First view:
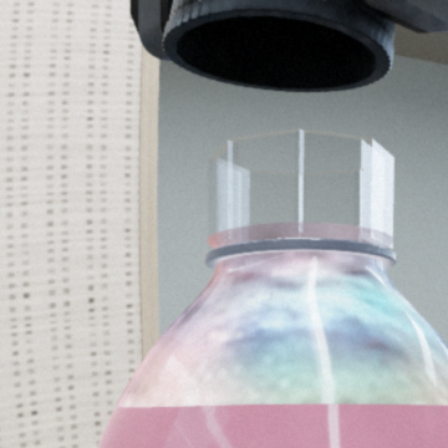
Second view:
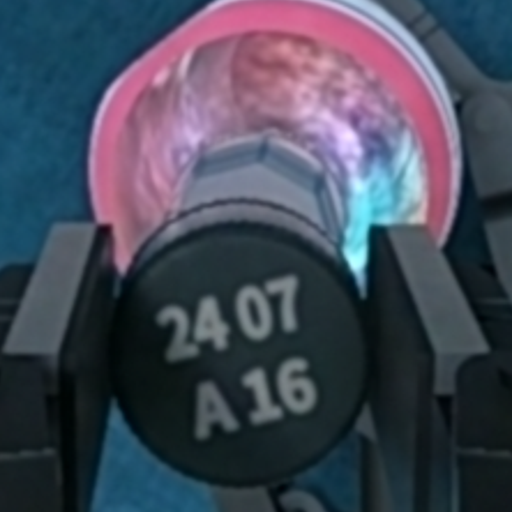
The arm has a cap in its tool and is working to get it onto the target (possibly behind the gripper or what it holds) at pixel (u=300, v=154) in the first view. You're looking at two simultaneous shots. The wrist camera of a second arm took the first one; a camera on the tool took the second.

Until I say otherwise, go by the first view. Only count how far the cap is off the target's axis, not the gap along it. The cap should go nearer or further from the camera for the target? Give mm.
Further, 4 mm.
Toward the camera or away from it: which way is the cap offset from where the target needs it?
Toward
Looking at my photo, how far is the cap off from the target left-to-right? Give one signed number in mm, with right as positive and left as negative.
-4 mm
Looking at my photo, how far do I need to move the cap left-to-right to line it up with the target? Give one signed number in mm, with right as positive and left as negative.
+4 mm
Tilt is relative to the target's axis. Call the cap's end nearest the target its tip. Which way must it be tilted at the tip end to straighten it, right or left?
right
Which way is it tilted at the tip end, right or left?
left
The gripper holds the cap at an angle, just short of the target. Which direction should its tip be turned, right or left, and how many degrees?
Right, 6.9 degrees
